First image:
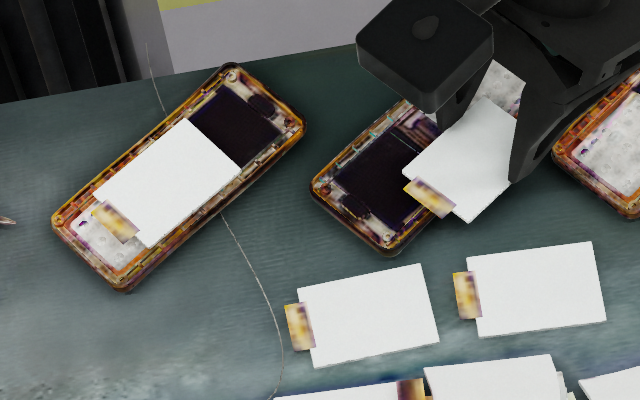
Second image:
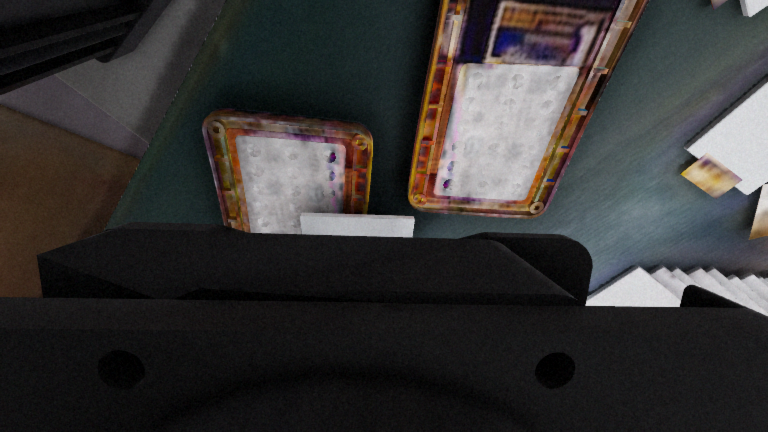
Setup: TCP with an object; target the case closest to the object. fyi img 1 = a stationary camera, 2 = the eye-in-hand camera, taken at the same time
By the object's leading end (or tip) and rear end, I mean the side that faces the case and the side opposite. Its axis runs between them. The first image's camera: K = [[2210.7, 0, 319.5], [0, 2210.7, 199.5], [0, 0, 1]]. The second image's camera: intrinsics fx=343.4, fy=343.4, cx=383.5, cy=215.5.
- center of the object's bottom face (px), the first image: (476, 160)
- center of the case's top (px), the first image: (436, 137)
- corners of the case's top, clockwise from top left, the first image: (301, 186), (482, 23), (569, 89), (387, 258)
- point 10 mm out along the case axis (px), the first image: (435, 126)
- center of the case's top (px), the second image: (296, 259)
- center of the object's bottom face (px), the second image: (356, 273)
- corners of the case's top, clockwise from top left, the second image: (192, 110), (375, 125), (356, 344), (248, 341)
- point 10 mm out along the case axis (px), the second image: (292, 277)
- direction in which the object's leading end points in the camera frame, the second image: [-0.04, -0.55, 0.84]
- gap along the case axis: 7 mm
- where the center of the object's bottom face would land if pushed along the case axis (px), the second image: (356, 261)
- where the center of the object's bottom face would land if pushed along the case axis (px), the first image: (476, 167)

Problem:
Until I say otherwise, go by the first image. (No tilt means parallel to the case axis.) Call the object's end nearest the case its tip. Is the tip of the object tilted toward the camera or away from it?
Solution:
toward

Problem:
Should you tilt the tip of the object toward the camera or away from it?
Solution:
away

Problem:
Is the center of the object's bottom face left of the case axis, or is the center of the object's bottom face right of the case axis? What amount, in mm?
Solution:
right, 18 mm

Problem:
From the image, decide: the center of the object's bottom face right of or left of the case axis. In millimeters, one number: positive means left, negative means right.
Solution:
-18

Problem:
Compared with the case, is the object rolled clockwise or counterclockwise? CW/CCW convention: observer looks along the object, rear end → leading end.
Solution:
counterclockwise

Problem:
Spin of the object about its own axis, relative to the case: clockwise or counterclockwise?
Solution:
counterclockwise

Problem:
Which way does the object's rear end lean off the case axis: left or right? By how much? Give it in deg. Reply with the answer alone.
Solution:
right, 4°

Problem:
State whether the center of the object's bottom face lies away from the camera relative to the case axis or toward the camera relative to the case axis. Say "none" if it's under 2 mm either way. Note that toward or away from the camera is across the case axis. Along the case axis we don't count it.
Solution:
toward

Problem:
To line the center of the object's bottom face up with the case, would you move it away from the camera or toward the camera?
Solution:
away

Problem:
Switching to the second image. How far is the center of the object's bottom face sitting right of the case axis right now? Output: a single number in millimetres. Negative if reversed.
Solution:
25

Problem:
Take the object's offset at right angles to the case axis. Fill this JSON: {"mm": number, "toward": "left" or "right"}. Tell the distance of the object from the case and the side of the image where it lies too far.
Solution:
{"mm": 25, "toward": "right"}
